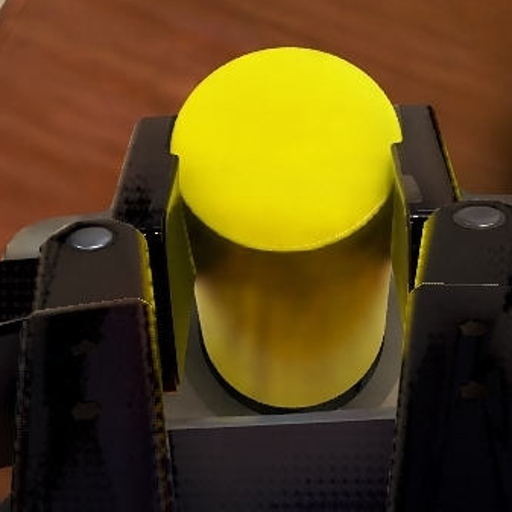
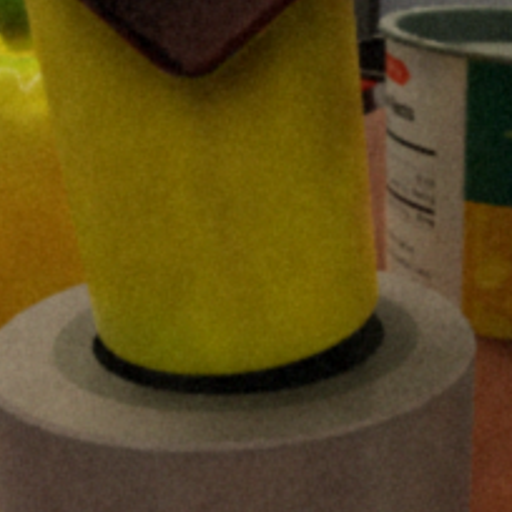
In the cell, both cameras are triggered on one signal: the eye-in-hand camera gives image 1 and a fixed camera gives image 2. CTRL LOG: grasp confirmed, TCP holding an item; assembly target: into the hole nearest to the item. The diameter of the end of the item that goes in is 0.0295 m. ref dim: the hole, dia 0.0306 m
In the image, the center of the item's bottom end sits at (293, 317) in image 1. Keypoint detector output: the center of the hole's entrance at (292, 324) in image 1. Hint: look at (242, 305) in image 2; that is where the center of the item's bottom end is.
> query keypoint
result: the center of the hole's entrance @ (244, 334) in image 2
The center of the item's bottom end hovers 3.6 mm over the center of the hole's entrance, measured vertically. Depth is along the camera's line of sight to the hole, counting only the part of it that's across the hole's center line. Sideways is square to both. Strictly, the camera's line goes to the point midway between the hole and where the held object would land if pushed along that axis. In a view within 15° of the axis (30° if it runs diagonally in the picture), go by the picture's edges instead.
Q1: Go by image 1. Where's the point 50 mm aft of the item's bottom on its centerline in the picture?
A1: (286, 173)

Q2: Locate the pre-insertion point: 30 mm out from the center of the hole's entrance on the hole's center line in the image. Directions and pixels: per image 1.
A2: (314, 260)

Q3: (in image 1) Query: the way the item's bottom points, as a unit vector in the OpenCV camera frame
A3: [0.01, 0.59, 0.81]

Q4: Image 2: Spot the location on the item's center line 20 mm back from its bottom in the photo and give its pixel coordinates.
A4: (216, 136)

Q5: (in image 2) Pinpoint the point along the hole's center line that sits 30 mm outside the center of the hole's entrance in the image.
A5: (233, 68)

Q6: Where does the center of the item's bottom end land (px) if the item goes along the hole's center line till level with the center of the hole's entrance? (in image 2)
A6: (244, 334)

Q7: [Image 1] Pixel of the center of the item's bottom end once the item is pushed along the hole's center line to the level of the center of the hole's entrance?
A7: (291, 324)

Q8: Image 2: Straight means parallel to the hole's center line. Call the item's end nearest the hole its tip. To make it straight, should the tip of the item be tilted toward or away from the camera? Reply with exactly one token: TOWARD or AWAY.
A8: TOWARD

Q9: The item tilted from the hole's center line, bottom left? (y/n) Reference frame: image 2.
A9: no

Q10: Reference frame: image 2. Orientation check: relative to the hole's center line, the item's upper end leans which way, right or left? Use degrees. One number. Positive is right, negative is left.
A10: -5

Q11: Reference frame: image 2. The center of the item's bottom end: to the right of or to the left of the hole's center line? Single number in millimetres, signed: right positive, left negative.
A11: 0.0

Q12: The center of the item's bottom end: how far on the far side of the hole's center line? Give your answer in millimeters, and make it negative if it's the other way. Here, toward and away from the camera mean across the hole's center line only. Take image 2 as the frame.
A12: -0.2

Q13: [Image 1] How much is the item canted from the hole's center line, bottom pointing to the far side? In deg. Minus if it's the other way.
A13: -1

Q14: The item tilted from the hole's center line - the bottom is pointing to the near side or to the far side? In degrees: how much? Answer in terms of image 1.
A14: near side, 1°
